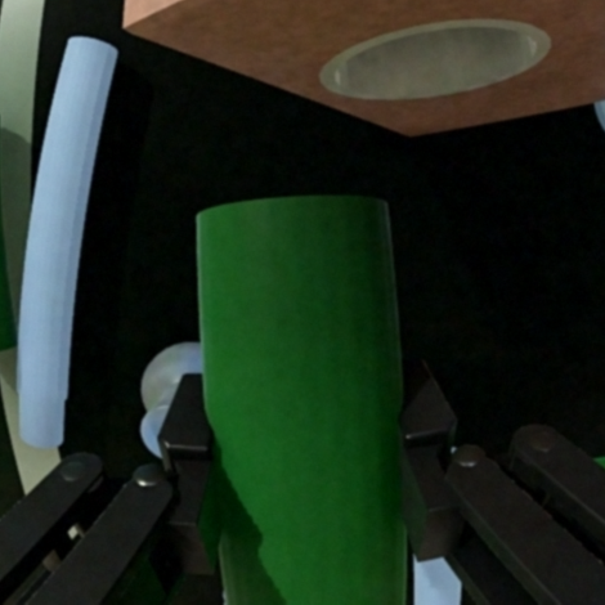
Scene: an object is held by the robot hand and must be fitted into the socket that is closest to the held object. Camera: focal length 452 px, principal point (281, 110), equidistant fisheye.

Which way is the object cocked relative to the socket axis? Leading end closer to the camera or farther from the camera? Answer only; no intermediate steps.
Farther

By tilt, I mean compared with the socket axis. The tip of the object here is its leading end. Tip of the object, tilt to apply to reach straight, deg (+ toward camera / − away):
8°

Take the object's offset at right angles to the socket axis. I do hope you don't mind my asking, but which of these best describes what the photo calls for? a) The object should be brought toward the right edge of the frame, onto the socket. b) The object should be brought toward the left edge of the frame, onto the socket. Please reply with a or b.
a

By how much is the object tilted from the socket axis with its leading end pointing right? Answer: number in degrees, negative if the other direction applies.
-1
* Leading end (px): (292, 214)
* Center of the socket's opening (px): (436, 68)
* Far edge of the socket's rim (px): (425, 94)
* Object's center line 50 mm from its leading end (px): (310, 506)
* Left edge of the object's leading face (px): (203, 221)
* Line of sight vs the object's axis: 81 deg
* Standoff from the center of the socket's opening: 21.8 mm
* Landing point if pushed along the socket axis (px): (283, 83)
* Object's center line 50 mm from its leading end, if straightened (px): (309, 486)
